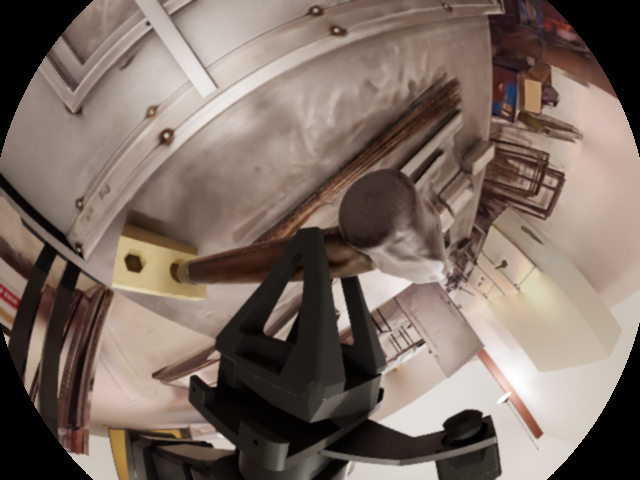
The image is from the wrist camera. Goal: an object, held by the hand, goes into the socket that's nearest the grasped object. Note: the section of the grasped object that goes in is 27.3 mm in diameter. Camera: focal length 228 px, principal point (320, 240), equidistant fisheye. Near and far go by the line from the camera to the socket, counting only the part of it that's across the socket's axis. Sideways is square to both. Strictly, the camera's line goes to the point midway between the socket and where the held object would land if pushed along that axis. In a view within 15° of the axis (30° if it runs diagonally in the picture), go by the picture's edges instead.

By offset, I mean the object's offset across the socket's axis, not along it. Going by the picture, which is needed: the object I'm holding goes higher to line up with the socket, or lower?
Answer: higher
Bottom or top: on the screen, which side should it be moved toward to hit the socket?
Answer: top
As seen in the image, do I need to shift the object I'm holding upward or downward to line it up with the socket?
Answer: upward
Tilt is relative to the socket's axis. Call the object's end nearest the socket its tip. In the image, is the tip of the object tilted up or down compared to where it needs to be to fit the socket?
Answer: up
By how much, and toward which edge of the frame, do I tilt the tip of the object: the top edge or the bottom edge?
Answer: 7.0° toward the bottom edge
